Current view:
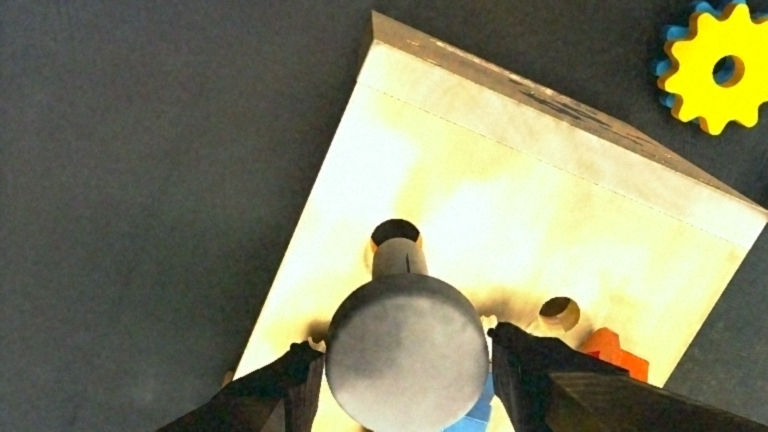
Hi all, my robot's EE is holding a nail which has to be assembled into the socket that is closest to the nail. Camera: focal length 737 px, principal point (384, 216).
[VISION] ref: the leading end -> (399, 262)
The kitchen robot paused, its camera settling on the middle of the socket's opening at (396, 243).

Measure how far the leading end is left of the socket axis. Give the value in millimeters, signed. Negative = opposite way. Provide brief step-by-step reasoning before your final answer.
Leading end at (399, 262), socket at (396, 243)
Gap along the axis ≈ 19.4 mm
Pushed straight in, it lands at (396, 236)
Its miss has a component of 1.1 px right
Scale that way ≈ 3.45 px/mm
Offset = 1.1 / 3.45 = 0.3 mm
Answer: -0.3
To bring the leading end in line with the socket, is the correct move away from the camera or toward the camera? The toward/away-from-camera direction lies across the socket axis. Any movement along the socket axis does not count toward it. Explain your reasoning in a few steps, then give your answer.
Leading end at (399, 262), socket at (396, 243)
Gap along the axis ≈ 19.4 mm
Pushed straight in, it lands at (396, 236)
Its miss has a component of 7.5 px toward the camera
Scale that way ≈ 3.22 px/mm
Offset = 7.5 / 3.22 = 2.3 mm
Answer: Away
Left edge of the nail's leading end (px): (372, 264)
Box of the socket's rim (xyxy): [369, 218, 422, 268]
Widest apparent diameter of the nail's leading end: 53 px
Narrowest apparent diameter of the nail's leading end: 49 px
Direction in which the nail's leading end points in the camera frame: [-0.01, -0.32, 0.95]
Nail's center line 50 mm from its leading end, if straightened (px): (408, 358)
